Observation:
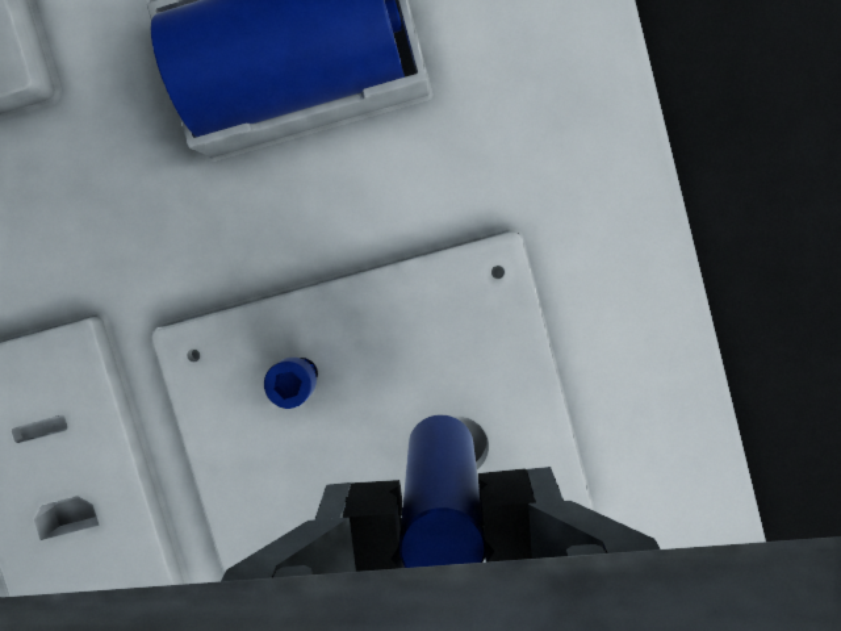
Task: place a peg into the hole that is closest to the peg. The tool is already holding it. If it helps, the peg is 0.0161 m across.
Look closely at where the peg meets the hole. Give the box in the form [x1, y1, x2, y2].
[320, 340, 590, 610]
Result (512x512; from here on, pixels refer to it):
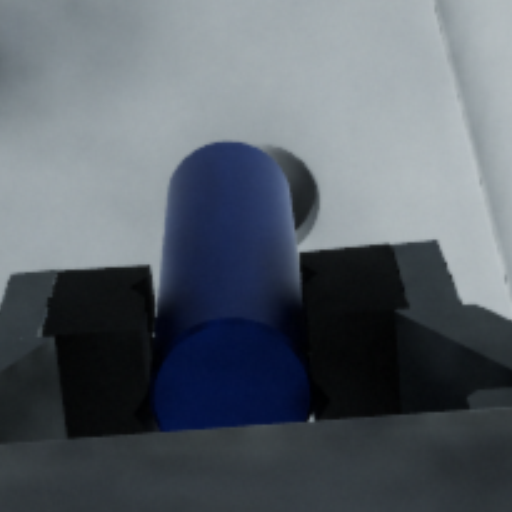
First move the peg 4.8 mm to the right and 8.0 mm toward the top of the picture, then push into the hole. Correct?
No. That move goes the wrong way. Tilt the peg's back end 8° toward the top of the picture, pivoting on its leading end. Move the peg 4.8 mm to the right and 8.0 mm toward the bottom of the picture. Then guide it straight in.
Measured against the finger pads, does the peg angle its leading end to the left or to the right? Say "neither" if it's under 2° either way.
neither
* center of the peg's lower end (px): (228, 197)
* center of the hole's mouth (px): (261, 201)
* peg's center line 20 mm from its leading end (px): (229, 264)
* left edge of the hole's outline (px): (204, 201)
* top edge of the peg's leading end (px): (228, 139)
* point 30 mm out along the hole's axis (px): (265, 263)
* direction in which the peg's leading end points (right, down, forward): [0.02, -0.22, 0.98]
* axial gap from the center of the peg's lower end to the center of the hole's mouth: 27.3 mm
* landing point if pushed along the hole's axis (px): (229, 149)
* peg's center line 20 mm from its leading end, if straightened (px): (227, 243)
